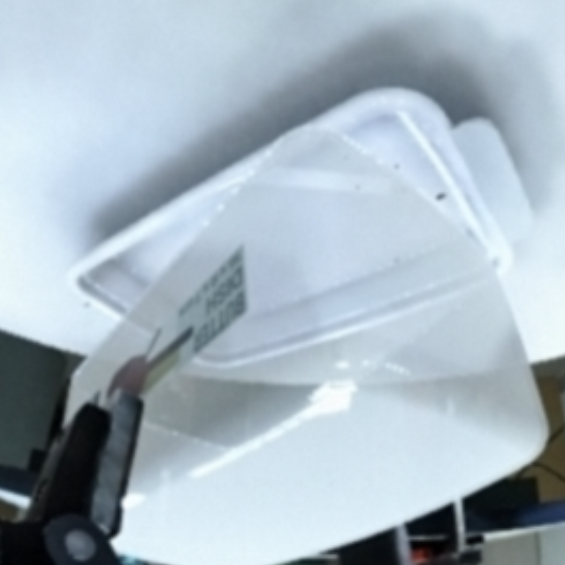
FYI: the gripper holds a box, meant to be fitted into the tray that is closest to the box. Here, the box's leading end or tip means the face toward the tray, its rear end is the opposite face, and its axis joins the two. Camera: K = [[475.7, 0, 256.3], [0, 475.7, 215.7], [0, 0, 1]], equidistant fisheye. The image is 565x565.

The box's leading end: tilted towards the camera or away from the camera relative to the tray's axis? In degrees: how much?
Away, 13 degrees

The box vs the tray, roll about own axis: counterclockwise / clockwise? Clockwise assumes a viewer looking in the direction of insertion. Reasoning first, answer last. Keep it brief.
Across its leading end, its midline runs from [147, 286] to [349, 385]
Matched to the tray, that would run from [167, 269] to [329, 396]
So it's rolled about 13° counterclockwise
So: Counterclockwise

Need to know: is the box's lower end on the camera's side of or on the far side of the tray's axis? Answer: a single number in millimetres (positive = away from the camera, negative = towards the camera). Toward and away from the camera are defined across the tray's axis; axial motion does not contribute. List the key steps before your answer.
Leading end at [260, 344], tray at [276, 282]
Gap along the axis ≈ 24.8 mm
Pushed straight in, it lands at [264, 283]
Its miss has a component of 1.0 px away from the camera
Scale that way ≈ 1.53 px/mm
Offset = 1.0 / 1.53 = 0.7 mm
So: 0.7

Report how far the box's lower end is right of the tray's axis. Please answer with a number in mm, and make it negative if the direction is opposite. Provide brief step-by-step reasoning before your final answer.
Leading end at [260, 344], tray at [276, 282]
Gap along the axis ≈ 24.8 mm
Pushed straight in, it lands at [264, 283]
Its miss has a component of 12.0 px left
Scale that way ≈ 2.76 px/mm
Offset = 12.0 / 2.76 = 4.3 mm
So: -4.3
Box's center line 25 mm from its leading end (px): [261, 407]
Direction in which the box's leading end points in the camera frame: [-0.01, -0.58, 0.81]
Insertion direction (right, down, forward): [0.07, -0.74, 0.67]
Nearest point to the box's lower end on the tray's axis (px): [273, 344]
